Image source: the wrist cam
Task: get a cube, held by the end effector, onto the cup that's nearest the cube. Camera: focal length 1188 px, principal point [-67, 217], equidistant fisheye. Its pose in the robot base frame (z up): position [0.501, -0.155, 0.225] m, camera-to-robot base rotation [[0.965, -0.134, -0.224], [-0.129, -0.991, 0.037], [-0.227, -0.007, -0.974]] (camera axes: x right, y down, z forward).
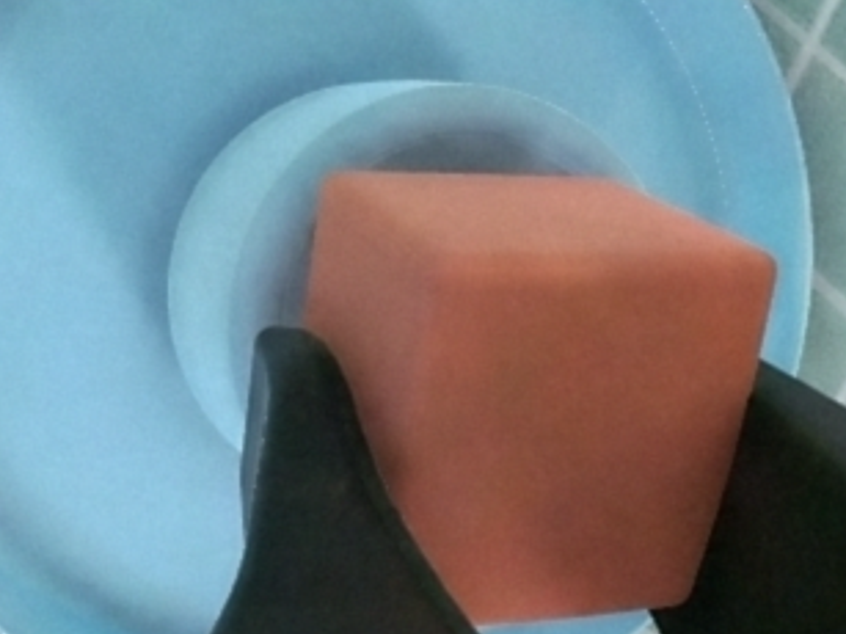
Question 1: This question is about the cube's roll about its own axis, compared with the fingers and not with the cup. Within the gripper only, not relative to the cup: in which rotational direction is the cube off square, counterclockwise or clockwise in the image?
Clockwise

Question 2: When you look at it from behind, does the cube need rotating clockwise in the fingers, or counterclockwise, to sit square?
counterclockwise

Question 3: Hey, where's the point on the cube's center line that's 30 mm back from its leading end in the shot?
[567, 446]

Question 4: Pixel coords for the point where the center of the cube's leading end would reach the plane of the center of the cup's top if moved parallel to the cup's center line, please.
[437, 324]

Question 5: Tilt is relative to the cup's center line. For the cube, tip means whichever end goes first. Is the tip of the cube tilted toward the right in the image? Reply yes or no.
no

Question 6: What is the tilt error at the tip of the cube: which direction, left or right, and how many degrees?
Left, 9.0°

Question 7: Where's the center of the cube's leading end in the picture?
[453, 331]

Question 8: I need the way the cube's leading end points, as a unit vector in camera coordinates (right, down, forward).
[0.06, -0.24, 0.97]

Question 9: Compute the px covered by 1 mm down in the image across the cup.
8.7

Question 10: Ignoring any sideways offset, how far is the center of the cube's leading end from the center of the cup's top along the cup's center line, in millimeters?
Can't tell exactly when looking along the axis: probably 1 to 16 mm. A look from the side would help.

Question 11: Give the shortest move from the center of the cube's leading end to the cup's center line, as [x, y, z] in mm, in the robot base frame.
[3.6, -0.8, 0.0]

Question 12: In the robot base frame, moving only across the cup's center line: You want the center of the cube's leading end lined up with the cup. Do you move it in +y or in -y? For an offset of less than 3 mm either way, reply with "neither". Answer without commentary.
neither

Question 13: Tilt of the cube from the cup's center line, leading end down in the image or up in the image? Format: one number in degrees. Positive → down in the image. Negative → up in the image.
-14.3

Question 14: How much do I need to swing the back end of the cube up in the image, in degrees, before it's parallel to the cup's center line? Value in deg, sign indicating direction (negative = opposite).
+14.3

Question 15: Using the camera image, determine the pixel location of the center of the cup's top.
[467, 327]
